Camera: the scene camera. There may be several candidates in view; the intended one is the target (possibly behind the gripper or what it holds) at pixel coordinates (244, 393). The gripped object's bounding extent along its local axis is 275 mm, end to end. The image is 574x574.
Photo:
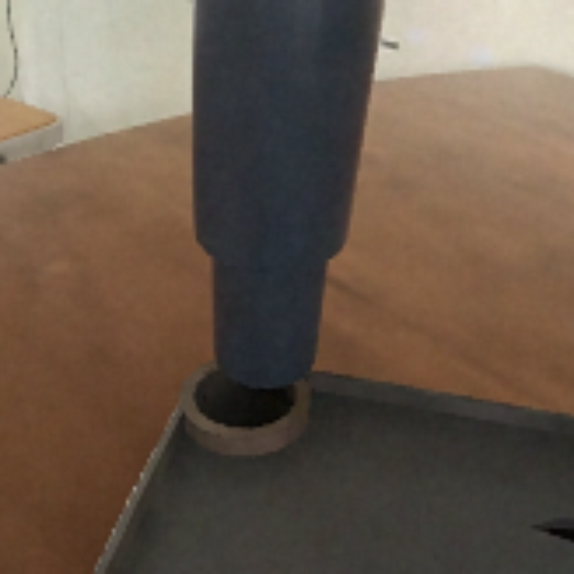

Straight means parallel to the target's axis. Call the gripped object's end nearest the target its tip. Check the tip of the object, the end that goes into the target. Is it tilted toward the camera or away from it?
Away from it

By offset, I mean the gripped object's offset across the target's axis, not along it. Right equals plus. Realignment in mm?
-2.5 mm
